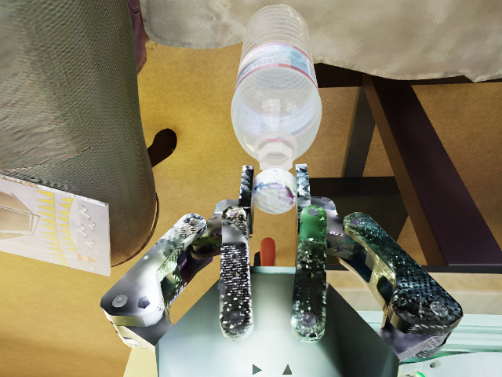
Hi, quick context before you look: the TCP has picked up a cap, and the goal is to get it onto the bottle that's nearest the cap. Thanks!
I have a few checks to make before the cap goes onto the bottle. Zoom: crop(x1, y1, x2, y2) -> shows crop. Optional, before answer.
crop(220, 120, 320, 220)
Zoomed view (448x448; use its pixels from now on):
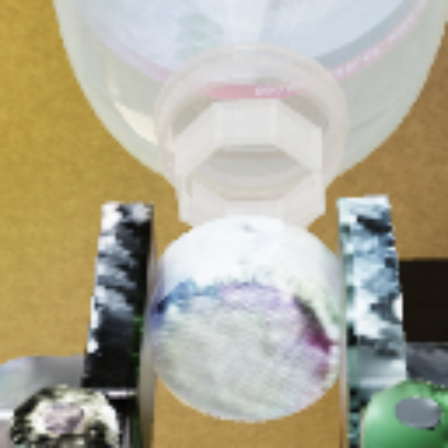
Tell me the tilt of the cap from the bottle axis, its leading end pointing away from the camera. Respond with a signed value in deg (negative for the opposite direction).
10
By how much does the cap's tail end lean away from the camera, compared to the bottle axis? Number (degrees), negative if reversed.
-10
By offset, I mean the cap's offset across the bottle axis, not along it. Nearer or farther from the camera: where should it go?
nearer
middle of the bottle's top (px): x=250, y=193
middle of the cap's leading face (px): x=248, y=299
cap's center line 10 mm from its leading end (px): x=247, y=346
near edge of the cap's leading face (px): x=248, y=214
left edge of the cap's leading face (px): x=148, y=297
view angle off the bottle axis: 42°
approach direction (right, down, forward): [0.05, -0.73, 0.68]
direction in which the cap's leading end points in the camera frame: [0.07, -0.60, 0.79]
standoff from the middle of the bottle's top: 0.0142 m
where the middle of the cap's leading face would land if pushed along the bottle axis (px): x=248, y=225
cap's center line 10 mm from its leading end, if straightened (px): x=247, y=355
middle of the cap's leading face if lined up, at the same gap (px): x=249, y=267
